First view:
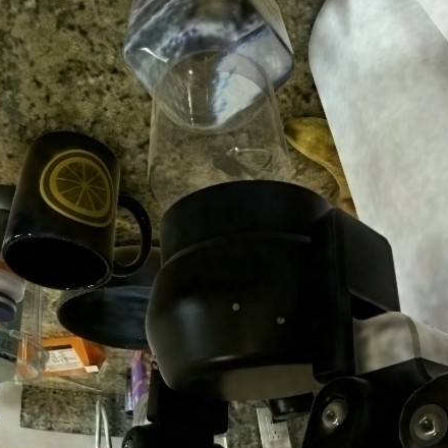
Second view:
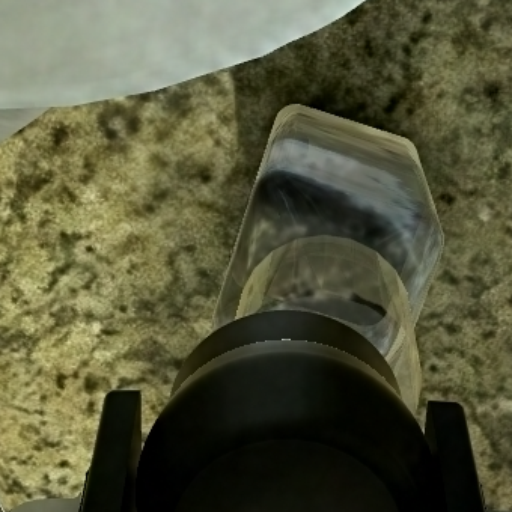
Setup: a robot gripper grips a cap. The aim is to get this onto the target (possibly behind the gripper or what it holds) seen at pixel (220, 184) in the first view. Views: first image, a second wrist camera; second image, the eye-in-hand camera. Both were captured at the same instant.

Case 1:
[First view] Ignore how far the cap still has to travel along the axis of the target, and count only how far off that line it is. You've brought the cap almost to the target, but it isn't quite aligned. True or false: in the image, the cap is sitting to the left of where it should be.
False
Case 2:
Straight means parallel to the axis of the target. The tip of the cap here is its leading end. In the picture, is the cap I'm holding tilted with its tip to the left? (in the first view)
No
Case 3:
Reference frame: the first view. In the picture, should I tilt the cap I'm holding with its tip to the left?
Yes
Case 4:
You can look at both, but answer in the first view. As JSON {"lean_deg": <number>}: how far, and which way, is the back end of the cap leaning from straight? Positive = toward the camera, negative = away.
{"lean_deg": -2}
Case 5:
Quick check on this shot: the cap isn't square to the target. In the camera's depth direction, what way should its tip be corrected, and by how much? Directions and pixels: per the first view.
Away from the camera, 2°
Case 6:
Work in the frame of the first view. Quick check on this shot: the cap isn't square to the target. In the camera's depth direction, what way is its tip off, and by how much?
Toward the camera, 2°
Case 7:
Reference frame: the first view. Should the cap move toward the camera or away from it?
away
